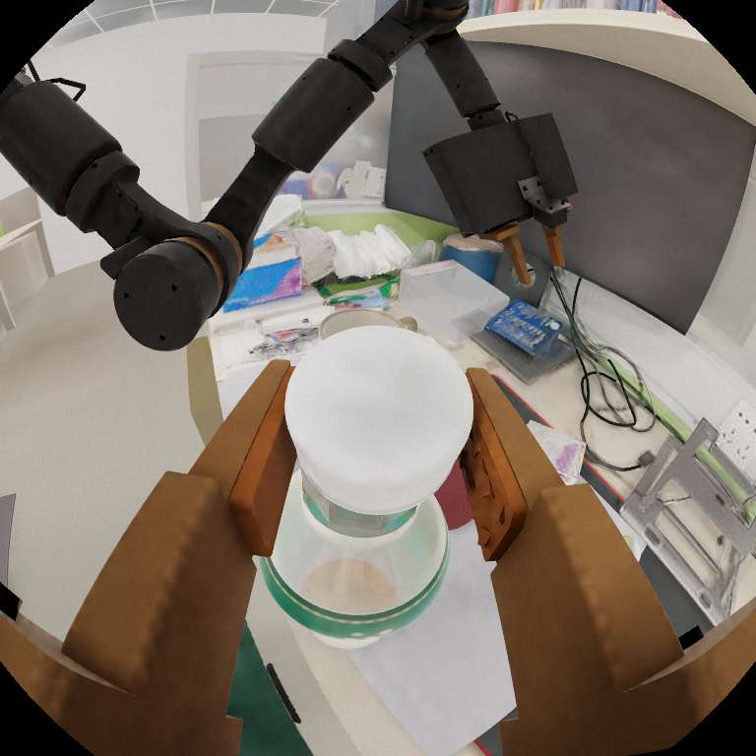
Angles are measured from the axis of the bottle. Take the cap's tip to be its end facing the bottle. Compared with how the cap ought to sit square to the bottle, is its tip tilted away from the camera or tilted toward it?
Away from the camera
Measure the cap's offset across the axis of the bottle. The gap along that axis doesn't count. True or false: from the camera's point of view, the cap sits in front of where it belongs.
False
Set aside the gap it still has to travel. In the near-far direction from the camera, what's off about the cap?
It's too far from the camera.
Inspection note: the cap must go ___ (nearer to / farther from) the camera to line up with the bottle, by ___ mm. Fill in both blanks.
Nearer to, 2.4 mm
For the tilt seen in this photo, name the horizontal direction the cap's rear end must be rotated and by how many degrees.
Right, 2°
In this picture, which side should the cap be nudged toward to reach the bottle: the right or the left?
It should be nudged toward the left.
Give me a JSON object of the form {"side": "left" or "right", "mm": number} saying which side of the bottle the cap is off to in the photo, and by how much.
{"side": "right", "mm": 1.7}
